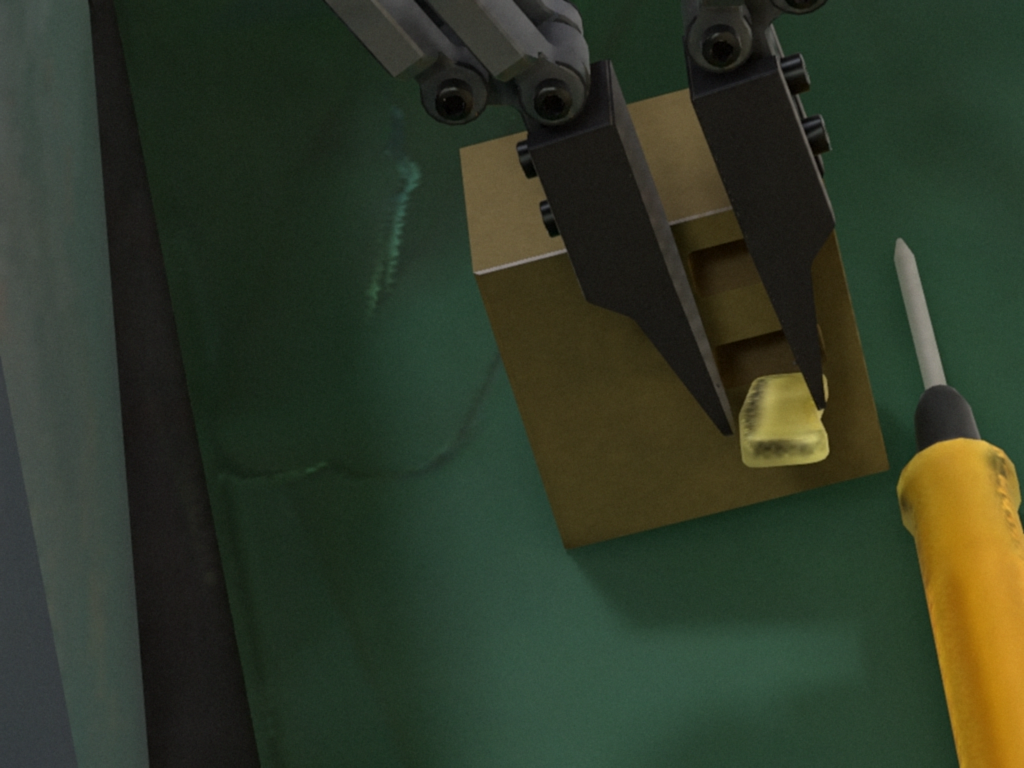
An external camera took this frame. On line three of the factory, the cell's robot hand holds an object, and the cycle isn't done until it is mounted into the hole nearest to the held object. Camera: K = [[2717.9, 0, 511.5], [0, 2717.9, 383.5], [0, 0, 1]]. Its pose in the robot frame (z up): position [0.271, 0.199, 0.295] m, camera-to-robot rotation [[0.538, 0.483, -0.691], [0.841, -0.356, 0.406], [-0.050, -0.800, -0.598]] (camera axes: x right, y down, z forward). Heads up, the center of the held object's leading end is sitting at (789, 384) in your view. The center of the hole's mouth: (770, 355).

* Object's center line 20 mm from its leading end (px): (783, 422)
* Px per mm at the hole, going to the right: 6.3
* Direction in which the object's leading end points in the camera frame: [0.15, -0.28, 0.95]
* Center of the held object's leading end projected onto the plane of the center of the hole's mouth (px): (779, 345)
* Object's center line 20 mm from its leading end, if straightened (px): (810, 464)
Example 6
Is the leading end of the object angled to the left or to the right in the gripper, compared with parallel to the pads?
Right
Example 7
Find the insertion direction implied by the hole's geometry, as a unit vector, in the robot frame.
[-0.88, 0.48, 0.00]
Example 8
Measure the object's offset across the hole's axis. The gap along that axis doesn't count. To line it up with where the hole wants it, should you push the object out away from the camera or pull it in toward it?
Push out
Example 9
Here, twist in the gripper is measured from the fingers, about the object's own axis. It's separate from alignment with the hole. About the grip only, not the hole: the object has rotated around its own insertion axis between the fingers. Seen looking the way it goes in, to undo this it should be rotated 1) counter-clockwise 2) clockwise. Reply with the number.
1
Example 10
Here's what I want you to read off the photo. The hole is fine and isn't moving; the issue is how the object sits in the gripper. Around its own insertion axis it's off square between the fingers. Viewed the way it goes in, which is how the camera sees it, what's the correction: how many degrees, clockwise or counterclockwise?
11 degrees counterclockwise
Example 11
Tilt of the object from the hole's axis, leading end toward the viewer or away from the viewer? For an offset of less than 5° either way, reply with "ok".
Away
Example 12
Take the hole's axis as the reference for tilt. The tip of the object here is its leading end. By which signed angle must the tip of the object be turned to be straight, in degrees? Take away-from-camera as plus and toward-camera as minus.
-23°
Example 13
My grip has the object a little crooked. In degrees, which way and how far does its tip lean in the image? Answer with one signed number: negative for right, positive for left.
-7°
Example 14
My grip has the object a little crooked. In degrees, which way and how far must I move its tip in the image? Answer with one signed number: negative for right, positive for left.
7°
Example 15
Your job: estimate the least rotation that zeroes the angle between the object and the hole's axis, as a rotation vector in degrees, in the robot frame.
[10, 18, 12]
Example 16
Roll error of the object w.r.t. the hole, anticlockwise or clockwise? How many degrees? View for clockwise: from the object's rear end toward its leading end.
6° clockwise
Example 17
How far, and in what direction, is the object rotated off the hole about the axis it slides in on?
6 degrees clockwise
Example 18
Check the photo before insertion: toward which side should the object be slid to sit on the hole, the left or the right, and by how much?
The left, 1.8 mm
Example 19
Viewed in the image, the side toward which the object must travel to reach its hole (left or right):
Left
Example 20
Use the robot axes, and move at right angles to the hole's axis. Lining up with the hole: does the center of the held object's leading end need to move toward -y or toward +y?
-y
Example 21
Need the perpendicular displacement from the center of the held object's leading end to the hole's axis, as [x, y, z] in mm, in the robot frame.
[-0.7, -1.3, -1.8]
